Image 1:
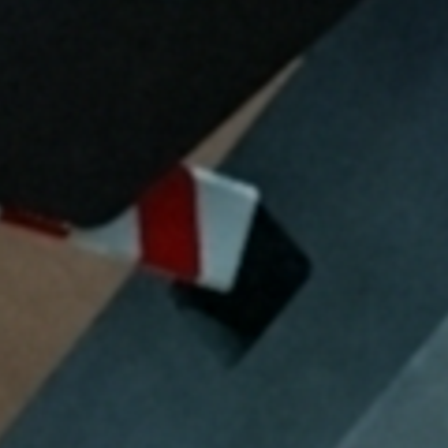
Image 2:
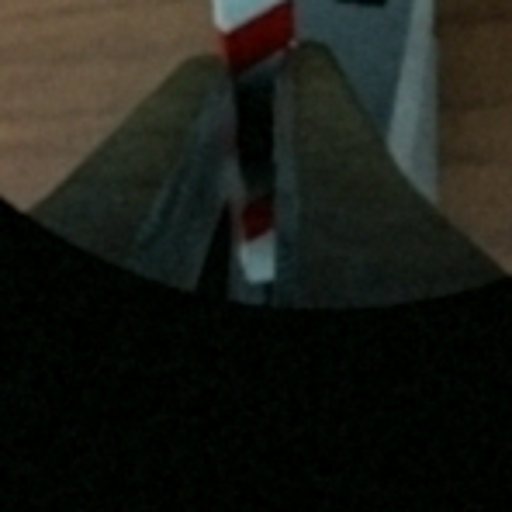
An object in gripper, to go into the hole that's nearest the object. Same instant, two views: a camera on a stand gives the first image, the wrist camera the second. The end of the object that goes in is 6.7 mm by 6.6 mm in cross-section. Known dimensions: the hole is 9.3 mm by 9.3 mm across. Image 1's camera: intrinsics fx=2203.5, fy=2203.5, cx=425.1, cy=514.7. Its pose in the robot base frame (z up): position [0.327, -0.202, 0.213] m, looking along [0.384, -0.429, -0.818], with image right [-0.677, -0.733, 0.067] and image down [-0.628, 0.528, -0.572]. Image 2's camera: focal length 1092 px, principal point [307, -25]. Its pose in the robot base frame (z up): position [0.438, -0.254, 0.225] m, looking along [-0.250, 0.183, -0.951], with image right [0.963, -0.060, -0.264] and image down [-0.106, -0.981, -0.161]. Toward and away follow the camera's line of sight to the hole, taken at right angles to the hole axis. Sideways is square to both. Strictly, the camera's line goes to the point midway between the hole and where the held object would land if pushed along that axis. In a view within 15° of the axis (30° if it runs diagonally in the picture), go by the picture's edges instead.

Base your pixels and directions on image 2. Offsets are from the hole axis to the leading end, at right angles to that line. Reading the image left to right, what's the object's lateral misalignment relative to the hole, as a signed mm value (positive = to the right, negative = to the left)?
-2 mm
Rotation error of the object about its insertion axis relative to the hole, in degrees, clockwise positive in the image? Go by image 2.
-25.1
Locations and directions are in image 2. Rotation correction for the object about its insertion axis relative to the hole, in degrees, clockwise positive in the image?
+25.1
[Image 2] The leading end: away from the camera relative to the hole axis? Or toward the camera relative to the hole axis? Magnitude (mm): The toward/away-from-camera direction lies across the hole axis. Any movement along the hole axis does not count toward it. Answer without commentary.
toward, 2 mm
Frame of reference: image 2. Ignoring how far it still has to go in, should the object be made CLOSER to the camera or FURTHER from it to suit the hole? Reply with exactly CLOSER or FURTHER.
FURTHER
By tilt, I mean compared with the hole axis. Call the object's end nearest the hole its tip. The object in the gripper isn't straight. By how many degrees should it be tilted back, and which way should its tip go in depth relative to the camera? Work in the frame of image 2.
6.6°, tip away from the camera
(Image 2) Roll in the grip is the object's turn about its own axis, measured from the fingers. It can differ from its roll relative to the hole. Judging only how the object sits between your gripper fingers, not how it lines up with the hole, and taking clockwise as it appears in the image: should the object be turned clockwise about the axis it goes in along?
Yes
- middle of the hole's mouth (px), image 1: [238, 280]
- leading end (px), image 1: [213, 232]
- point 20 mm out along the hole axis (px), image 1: [26, 175]
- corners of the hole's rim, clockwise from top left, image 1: [247, 187], [317, 268], [229, 375], [163, 292]
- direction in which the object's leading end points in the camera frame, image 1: [0.61, 0.13, 0.78]
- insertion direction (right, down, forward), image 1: [0.56, 0.23, 0.80]
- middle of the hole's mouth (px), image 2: [290, 271]
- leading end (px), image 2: [272, 257]
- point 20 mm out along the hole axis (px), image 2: [283, 157]
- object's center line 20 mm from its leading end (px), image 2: [261, 118]
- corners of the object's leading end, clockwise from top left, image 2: [236, 241], [294, 229], [308, 273], [248, 286]
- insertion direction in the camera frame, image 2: [0.03, 0.76, 0.64]
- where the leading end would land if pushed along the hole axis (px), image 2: [274, 289]
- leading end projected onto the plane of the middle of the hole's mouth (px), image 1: [272, 263]
